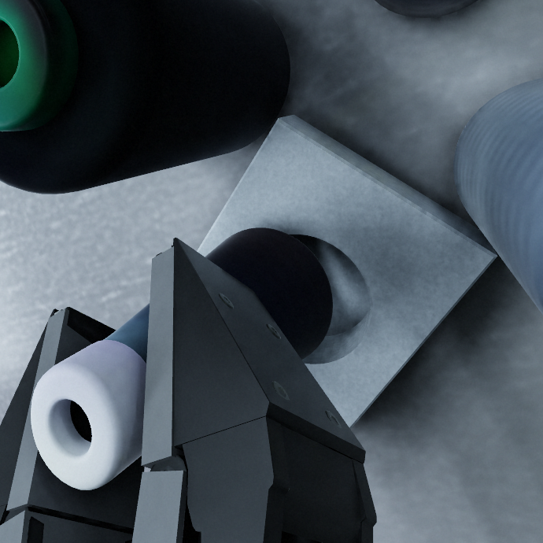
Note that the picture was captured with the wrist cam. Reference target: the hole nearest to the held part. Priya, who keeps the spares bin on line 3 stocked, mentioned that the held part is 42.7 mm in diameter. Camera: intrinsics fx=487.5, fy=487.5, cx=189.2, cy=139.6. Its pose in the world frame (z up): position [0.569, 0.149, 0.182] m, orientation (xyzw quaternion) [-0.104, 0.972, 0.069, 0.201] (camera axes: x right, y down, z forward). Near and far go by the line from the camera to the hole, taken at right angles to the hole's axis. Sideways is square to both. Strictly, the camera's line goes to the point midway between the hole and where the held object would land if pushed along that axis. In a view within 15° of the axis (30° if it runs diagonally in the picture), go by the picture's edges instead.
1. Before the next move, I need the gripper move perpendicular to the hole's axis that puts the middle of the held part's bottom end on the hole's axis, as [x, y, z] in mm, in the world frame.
[-9.7, 1.6, 0.0]
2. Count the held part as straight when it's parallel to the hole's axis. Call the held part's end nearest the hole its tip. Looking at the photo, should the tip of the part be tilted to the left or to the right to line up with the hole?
To the left.
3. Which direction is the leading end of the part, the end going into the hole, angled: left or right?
right
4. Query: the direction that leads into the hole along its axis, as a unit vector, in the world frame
[0.00, 0.00, -1.00]
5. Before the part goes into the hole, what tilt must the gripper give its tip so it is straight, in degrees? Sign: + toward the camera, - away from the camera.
+3°
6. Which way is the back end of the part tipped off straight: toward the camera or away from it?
The back end is tipped toward the camera.
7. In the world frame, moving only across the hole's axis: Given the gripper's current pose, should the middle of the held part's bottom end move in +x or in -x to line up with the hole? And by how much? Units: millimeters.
9.7 mm -x
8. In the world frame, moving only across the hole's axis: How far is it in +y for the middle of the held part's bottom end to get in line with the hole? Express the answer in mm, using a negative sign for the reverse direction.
1.6
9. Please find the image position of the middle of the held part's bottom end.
[267, 292]
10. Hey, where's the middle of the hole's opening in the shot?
[300, 299]
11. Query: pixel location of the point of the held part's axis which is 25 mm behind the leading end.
[236, 314]
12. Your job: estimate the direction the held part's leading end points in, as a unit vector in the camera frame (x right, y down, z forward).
[0.50, 0.03, 0.87]
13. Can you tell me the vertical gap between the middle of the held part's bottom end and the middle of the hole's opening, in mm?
7.1
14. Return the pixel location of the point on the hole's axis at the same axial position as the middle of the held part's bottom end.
[296, 308]
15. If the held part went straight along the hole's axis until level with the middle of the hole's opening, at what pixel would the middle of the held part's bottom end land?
[273, 285]
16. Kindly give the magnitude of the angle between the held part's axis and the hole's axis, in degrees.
9
